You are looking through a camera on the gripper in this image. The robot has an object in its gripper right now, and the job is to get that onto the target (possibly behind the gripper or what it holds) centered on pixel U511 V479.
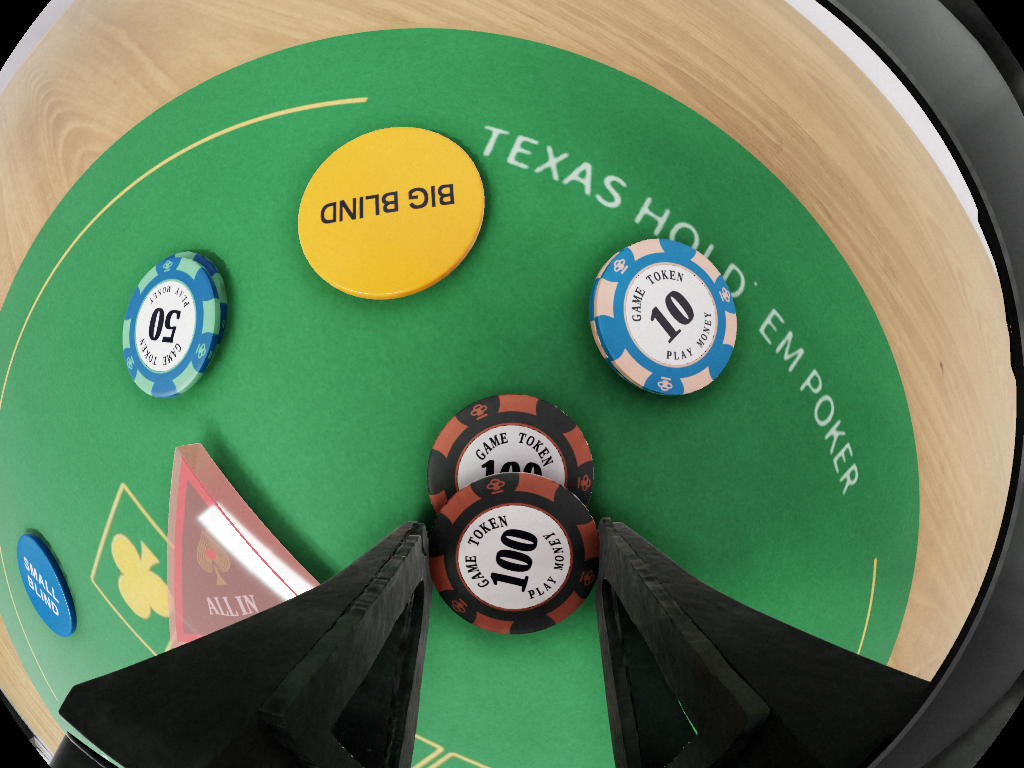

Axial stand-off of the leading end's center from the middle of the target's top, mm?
Can't tell exactly when looking along the axis: probably 0 to 10 mm. A look from the side would settle it.

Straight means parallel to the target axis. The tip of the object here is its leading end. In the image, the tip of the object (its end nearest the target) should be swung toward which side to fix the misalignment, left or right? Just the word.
left

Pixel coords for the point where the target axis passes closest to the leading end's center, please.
[513, 482]

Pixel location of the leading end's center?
[514, 555]

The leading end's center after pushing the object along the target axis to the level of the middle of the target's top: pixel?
[513, 549]

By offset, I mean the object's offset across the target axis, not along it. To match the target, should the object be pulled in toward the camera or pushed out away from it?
Pulled in

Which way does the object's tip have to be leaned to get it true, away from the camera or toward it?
Toward

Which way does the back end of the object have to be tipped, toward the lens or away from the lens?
Away from the lens
